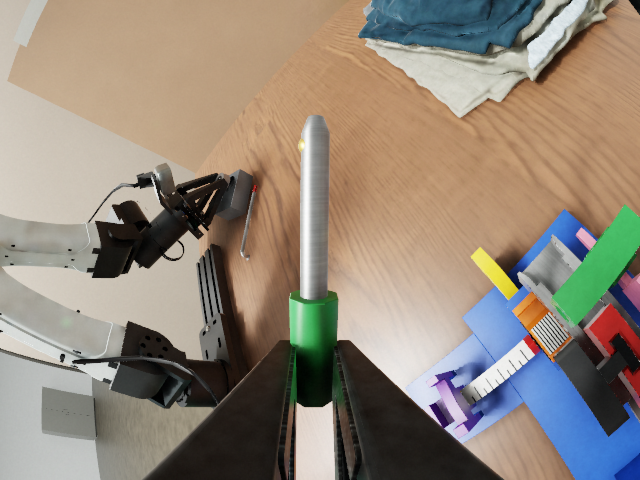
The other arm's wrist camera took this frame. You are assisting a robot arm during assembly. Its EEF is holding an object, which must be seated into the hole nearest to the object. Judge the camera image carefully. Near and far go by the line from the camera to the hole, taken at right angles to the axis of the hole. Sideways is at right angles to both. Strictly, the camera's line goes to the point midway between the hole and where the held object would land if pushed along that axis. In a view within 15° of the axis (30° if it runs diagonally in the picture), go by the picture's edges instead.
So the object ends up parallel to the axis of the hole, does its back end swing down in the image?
No

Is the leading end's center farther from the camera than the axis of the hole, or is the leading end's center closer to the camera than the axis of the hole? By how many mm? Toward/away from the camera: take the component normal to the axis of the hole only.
Hard to tell from this view: probably between 1.0 mm closer and 19.0 mm farther. A closer look or another angle would help.

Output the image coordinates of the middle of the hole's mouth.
(229, 183)

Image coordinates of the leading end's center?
(225, 182)

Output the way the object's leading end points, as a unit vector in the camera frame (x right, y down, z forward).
[0.64, 0.19, 0.75]

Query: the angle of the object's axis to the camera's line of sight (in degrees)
62.5 degrees

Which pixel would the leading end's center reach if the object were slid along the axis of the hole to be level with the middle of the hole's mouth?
(228, 184)
